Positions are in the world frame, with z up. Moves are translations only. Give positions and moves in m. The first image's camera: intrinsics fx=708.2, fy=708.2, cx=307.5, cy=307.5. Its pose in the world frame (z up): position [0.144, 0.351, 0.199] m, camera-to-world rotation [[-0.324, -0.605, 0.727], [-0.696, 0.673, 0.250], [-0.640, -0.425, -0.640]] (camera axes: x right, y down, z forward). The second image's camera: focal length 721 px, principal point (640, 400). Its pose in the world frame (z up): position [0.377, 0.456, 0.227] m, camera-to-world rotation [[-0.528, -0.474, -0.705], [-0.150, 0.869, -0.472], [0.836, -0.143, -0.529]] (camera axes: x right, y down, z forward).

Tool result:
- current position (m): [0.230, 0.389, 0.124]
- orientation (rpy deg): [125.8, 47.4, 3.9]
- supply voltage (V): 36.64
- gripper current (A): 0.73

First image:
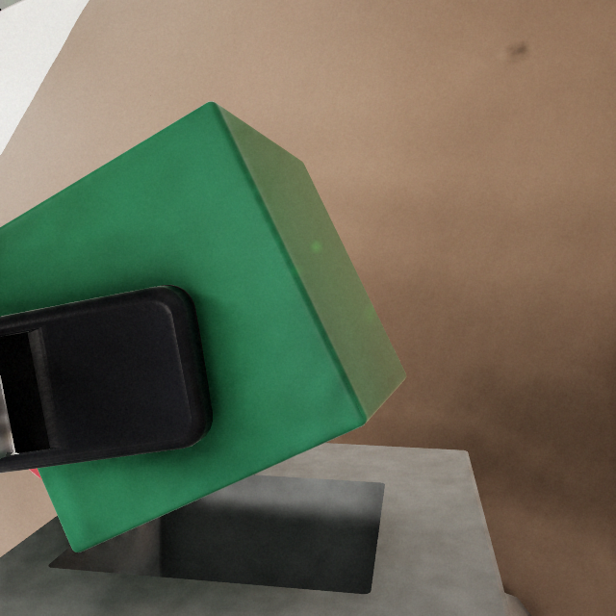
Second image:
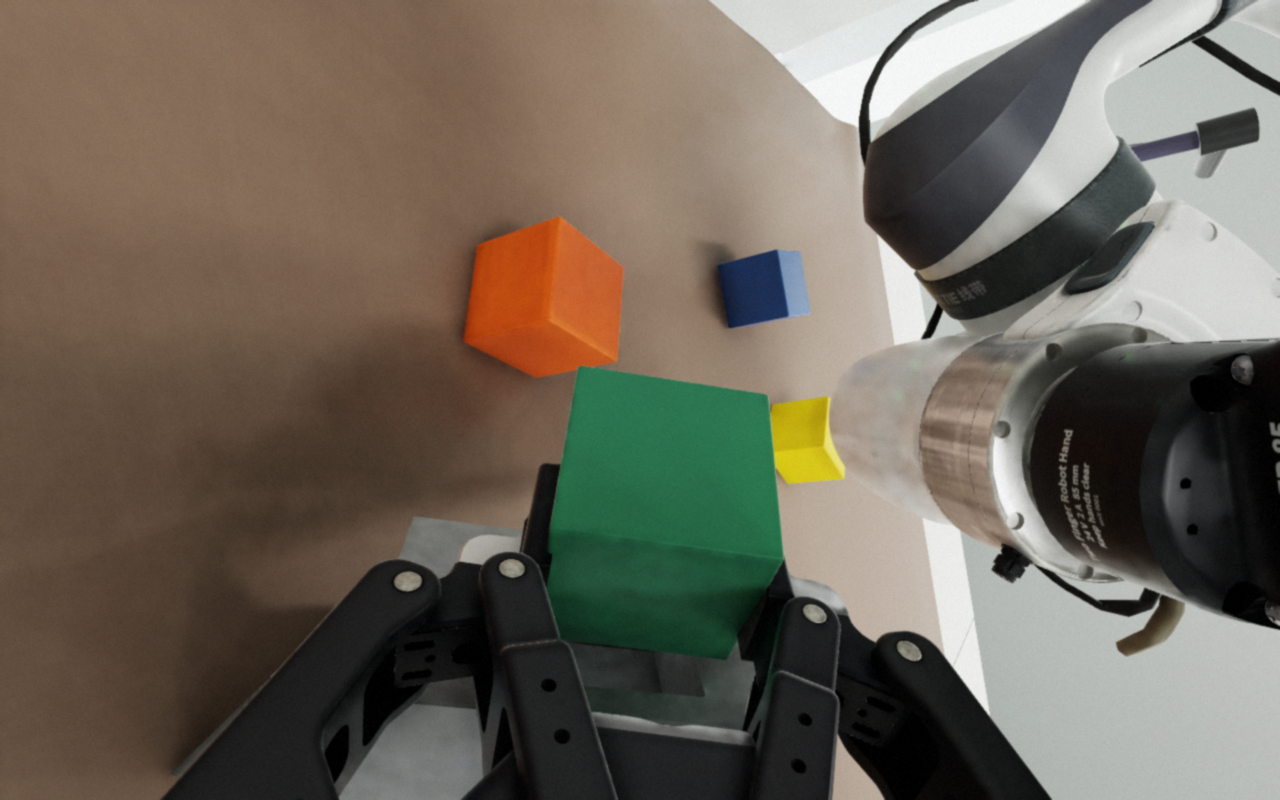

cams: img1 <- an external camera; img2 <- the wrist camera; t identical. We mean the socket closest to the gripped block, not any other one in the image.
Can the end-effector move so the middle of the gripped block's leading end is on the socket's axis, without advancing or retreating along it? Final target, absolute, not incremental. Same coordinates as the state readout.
[0.239, 0.394, 0.121]
